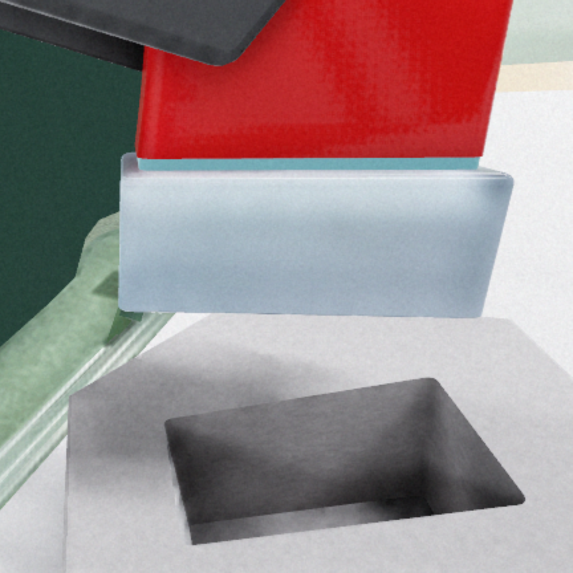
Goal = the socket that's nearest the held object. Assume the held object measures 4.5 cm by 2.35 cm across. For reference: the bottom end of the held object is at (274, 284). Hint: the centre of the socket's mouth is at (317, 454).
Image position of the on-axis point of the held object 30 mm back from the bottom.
(298, 64)

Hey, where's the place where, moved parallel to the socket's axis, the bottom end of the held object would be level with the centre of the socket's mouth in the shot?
(286, 428)

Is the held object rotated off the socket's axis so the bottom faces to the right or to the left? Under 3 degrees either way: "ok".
Left

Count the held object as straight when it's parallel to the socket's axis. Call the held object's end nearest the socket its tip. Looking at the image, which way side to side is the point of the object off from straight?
Left

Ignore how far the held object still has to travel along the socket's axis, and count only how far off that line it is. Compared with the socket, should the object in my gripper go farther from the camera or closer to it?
It should go closer to the camera.

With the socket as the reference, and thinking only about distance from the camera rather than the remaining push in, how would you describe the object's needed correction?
Closer to the camera

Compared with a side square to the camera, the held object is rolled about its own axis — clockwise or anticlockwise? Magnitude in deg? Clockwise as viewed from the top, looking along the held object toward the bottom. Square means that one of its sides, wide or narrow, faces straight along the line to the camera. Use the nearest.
Anticlockwise, 15 degrees

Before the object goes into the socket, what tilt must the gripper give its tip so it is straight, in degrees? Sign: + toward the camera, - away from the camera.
-16°

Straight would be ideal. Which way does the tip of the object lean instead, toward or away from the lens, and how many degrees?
Toward the lens, 16°

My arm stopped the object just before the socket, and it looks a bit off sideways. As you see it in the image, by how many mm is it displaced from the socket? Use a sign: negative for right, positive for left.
+4.5 mm

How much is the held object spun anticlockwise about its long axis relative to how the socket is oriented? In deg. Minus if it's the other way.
-2

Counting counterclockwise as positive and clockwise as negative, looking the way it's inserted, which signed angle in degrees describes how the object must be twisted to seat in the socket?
2°

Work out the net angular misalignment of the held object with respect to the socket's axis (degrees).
18 degrees
